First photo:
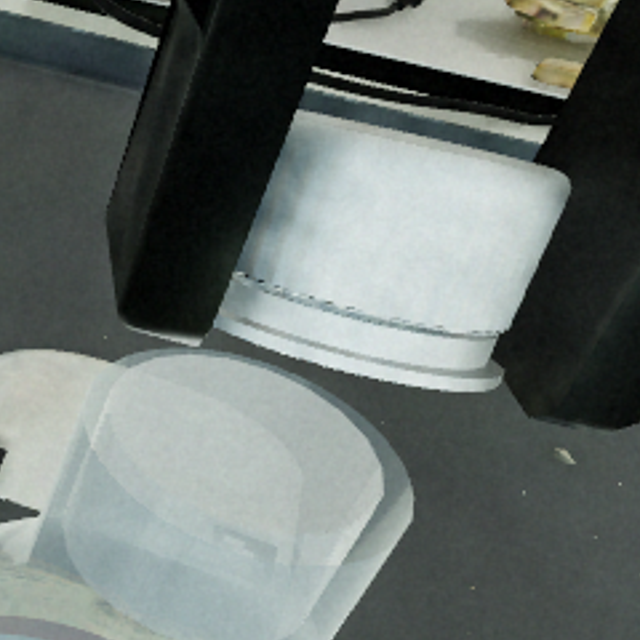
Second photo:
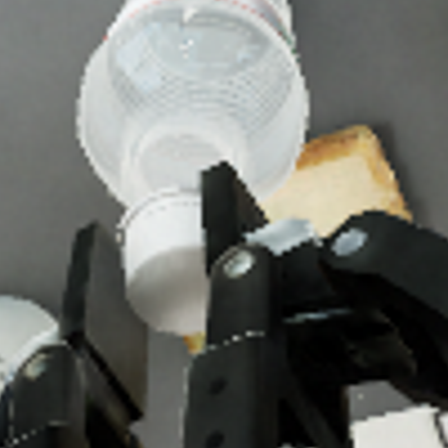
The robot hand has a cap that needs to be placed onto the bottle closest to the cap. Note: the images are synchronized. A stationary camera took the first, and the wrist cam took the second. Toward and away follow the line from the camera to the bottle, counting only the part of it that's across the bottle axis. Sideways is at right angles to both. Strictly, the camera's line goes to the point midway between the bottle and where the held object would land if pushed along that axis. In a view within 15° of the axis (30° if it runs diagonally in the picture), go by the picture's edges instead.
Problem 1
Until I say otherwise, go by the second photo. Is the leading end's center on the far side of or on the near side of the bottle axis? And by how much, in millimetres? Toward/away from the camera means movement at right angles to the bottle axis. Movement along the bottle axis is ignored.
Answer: 10 mm to the far side
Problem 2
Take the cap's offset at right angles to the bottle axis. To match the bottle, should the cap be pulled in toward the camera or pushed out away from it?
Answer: Pulled in
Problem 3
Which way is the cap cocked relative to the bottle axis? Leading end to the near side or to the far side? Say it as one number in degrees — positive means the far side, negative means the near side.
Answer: -16
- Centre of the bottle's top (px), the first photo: (243, 436)
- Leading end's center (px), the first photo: (315, 333)
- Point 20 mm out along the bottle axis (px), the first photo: (348, 221)
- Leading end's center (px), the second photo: (182, 234)
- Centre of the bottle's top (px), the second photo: (182, 181)
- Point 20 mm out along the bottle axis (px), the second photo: (176, 220)
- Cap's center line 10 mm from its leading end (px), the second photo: (186, 268)
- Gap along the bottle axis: 6 mm
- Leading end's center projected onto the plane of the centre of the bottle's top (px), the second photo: (183, 223)
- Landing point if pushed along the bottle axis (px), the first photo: (289, 386)
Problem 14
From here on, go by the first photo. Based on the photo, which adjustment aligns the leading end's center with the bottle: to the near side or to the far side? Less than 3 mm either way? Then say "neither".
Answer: Near side
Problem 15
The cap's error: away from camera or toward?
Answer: Away from the camera.
